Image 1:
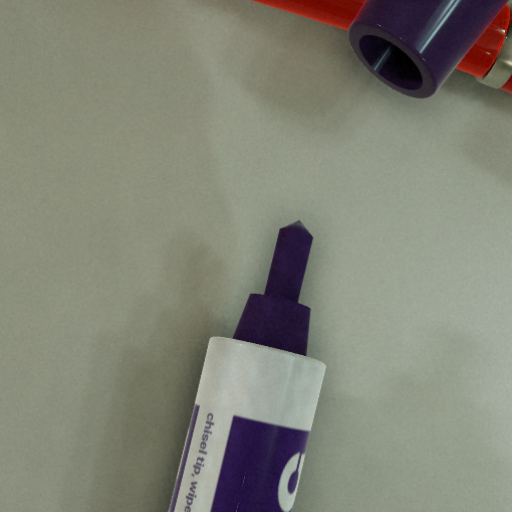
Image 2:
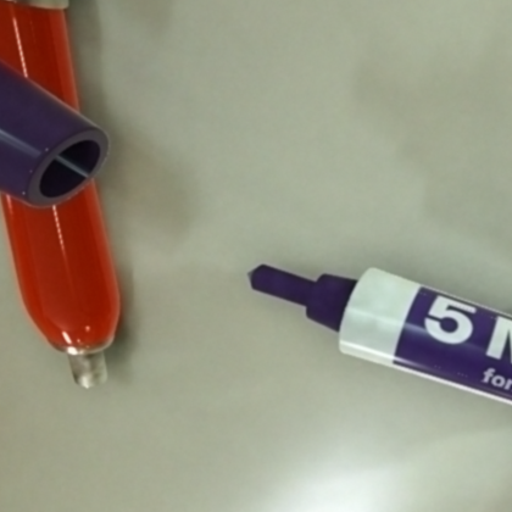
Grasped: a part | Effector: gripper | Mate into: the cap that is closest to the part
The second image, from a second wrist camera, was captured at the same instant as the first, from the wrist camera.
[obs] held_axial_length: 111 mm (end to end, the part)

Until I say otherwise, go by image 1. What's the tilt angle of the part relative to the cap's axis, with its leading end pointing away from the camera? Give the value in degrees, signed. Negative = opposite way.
4
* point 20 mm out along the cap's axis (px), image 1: (313, 175)
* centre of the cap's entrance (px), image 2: (71, 168)
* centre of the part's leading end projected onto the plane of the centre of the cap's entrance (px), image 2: (57, 166)
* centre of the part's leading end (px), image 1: (299, 220)
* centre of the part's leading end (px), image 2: (247, 273)
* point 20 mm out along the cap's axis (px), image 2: (210, 247)
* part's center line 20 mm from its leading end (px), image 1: (267, 356)
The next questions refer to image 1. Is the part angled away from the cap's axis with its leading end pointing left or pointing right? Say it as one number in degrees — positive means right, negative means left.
-21
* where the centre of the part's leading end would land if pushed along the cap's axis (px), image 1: (406, 64)
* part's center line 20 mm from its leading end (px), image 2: (362, 311)
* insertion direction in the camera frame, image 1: [0.57, -0.82, 0.00]
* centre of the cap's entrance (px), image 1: (390, 63)
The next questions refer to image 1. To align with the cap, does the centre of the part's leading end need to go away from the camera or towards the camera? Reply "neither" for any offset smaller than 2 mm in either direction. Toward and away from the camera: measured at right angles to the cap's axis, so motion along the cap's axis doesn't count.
away
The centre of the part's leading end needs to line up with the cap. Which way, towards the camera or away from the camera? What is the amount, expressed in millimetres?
3 mm away
